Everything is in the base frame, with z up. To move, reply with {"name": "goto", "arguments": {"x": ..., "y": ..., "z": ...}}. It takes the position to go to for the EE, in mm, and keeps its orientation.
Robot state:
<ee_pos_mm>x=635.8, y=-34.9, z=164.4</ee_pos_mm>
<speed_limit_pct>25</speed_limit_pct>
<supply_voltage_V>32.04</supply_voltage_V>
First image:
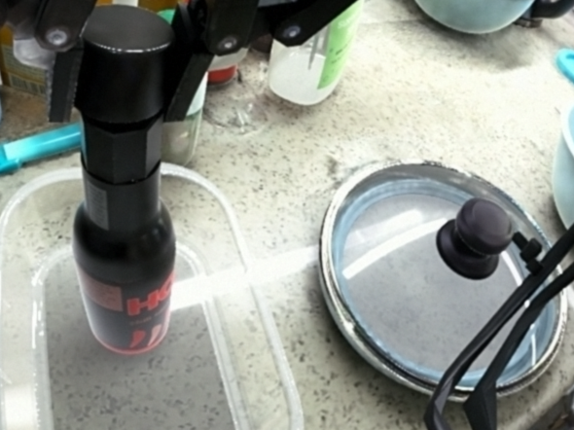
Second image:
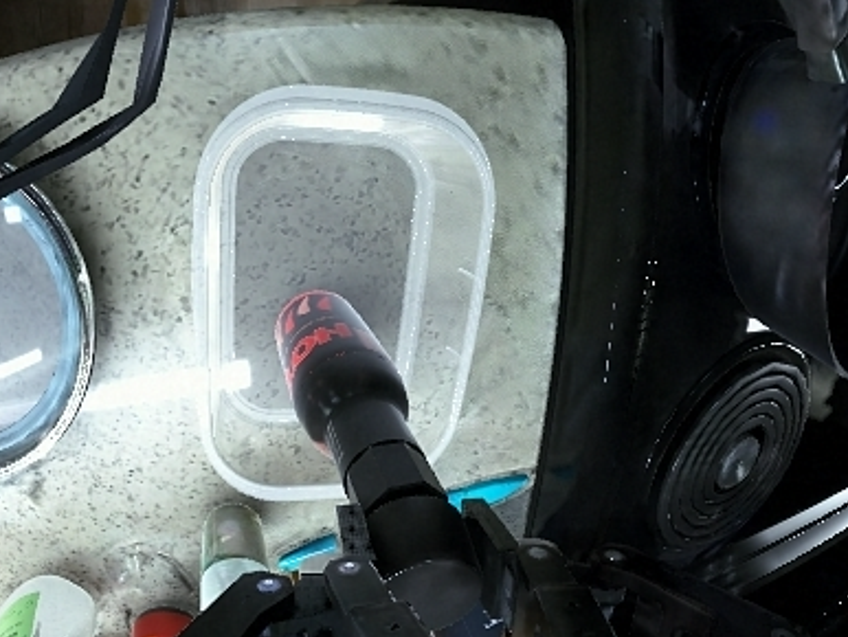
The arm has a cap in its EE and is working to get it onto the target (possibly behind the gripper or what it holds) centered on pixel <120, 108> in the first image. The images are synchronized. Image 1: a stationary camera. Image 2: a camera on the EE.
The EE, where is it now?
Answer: x=635.8, y=-34.9, z=164.4
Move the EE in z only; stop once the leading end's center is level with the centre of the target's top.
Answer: {"name": "goto", "arguments": {"x": 635.8, "y": -34.9, "z": 161.1}}
